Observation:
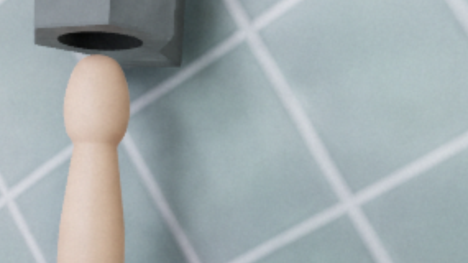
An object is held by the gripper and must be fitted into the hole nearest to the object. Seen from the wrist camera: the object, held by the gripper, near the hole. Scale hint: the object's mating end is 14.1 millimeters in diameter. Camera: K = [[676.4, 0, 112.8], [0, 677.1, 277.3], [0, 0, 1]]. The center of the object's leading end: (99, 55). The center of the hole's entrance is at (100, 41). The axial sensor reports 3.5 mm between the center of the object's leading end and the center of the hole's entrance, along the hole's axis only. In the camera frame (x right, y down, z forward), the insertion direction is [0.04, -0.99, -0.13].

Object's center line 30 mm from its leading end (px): (93, 201)
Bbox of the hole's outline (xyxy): [57, 31, 143, 50]
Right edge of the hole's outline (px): (143, 43)
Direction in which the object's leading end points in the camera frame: [0.04, -0.99, -0.14]
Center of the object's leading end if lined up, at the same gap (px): (99, 58)
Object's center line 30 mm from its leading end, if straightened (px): (93, 201)
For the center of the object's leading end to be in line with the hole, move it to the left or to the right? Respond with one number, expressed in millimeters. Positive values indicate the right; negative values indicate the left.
+0.1
